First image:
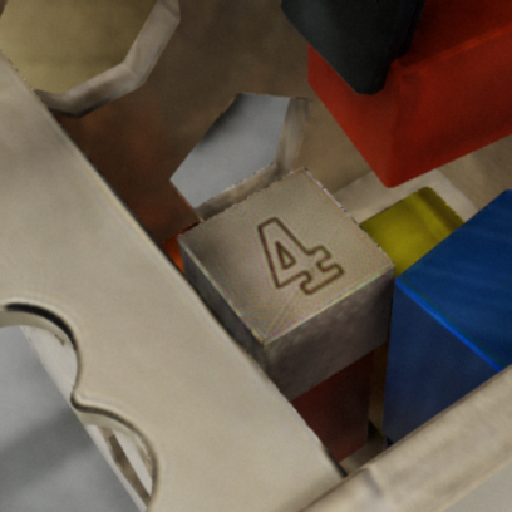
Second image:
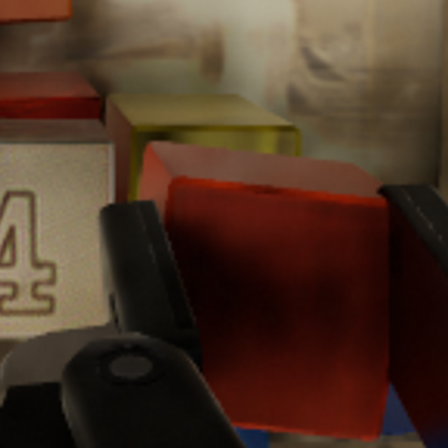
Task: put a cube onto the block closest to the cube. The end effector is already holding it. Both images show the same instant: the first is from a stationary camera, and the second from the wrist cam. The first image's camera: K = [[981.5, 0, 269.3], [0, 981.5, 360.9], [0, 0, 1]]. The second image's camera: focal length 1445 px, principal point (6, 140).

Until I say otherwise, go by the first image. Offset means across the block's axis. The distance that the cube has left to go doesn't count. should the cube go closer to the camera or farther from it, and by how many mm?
farther from the camera, 1 mm

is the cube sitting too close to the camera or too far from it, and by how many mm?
too close to the camera, 1 mm

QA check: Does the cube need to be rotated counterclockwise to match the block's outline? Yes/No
Yes

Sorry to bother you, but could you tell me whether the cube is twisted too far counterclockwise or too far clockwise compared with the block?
Clockwise

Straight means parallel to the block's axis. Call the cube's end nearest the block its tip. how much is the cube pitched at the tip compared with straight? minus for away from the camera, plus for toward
-2°

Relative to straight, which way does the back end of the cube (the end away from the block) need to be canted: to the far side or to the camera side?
Far side

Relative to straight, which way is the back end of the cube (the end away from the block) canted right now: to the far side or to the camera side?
Camera side

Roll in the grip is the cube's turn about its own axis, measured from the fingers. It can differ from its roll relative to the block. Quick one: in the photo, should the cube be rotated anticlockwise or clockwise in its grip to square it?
It should be rotated anticlockwise in its grip.

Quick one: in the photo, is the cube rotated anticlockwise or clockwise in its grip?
It's rotated clockwise in its grip.

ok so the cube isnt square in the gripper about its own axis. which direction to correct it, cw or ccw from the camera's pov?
ccw

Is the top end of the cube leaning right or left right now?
Right

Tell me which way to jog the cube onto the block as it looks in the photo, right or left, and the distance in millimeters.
Right, 4 millimeters

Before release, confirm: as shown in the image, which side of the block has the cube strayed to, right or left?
Left

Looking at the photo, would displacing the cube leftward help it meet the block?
No
